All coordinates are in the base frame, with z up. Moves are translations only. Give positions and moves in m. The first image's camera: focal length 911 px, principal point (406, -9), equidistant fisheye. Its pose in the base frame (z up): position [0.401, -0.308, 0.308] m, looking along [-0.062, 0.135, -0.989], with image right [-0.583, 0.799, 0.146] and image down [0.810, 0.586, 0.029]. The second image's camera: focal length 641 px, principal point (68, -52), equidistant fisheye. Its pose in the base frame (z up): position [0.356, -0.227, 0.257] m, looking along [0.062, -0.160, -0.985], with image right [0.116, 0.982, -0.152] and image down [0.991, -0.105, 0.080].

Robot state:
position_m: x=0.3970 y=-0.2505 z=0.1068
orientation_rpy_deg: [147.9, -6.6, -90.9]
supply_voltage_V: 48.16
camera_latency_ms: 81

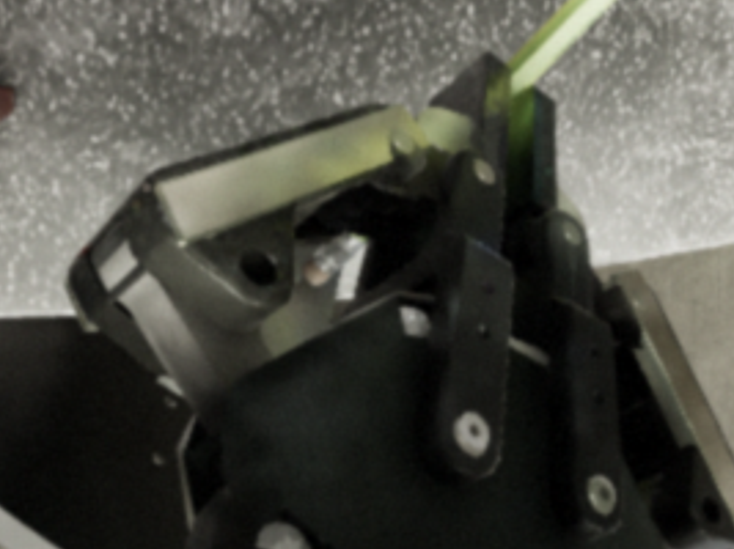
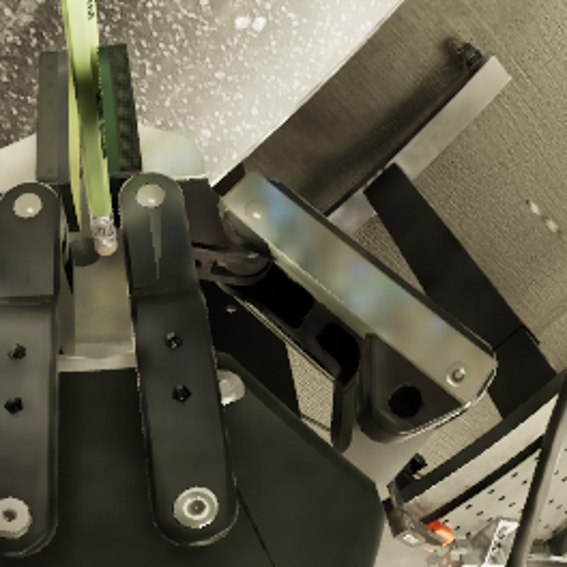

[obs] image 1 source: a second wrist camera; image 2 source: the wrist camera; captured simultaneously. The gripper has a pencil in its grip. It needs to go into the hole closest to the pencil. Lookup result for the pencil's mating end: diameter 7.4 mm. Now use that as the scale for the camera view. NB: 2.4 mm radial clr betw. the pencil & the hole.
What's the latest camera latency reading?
81 ms
